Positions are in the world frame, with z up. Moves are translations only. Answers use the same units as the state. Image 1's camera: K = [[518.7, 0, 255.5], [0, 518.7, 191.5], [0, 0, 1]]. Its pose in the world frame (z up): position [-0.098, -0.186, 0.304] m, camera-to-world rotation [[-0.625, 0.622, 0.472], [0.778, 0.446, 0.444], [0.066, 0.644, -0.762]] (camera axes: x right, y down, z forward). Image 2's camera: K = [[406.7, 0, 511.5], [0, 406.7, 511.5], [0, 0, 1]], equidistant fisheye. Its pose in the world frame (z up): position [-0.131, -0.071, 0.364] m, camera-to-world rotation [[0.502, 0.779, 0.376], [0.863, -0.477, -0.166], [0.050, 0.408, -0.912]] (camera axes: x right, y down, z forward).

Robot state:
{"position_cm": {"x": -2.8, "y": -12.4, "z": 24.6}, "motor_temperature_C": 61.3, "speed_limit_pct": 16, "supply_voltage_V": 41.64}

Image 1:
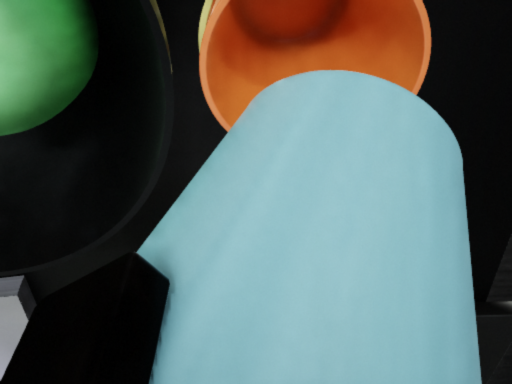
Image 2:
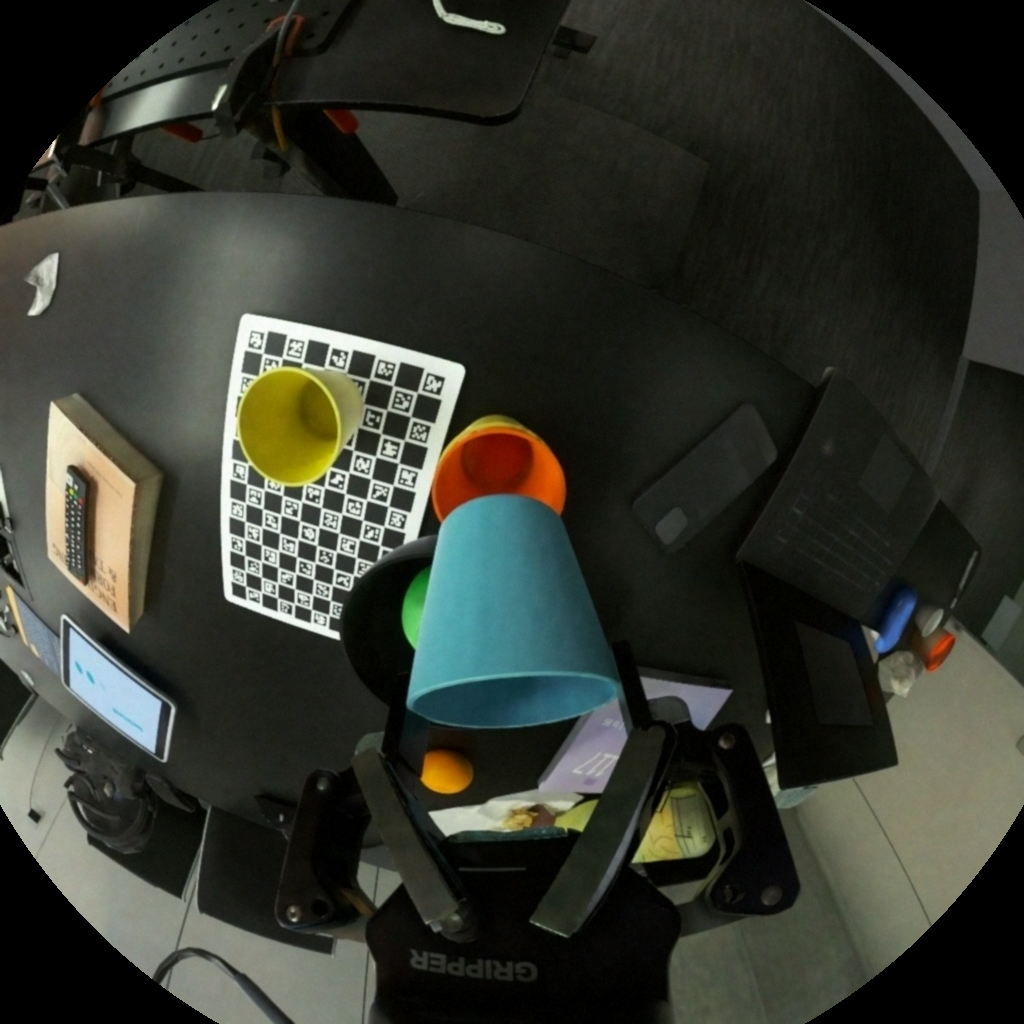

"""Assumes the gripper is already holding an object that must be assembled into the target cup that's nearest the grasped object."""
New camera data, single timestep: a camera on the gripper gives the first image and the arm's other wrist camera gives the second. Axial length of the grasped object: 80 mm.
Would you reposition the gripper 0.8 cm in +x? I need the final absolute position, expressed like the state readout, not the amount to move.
{"x": -2.0, "y": -12.4, "z": 24.6}
